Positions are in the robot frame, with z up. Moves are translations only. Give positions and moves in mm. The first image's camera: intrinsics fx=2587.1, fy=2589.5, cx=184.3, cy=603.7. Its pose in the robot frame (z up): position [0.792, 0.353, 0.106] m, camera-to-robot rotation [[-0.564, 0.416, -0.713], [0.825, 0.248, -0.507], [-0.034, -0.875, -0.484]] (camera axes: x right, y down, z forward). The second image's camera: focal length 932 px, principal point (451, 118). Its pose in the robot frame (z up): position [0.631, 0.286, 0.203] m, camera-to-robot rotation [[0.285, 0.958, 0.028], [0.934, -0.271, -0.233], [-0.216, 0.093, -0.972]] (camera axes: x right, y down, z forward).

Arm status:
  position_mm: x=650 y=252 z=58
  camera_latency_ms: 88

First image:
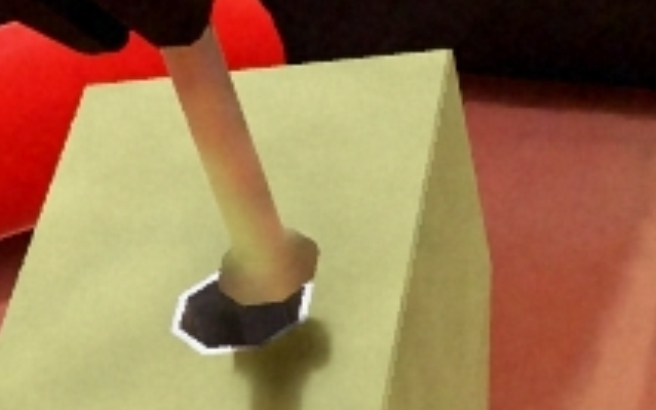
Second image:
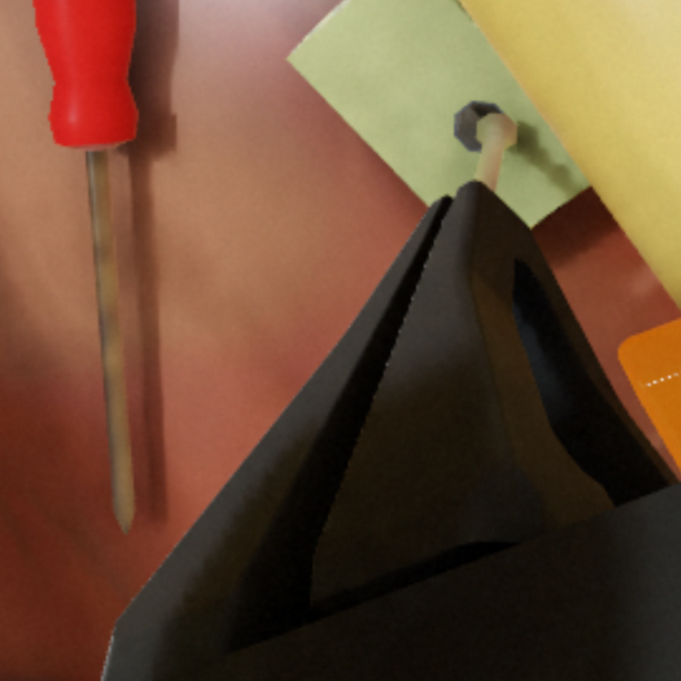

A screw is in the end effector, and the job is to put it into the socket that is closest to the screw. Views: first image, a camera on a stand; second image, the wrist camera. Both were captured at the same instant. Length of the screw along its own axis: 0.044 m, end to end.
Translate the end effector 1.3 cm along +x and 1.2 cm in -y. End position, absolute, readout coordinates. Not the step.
x=663 y=240 z=58

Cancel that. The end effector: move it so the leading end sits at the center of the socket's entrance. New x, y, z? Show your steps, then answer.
Now at x=650 y=252 z=58
Move by x=-1 y=-3 z=-3
x: 650 - 1 = 649
y: 252 - 3 = 249
z: 58 - 3 = 55
Answer: x=649 y=249 z=55

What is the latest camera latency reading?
88 ms
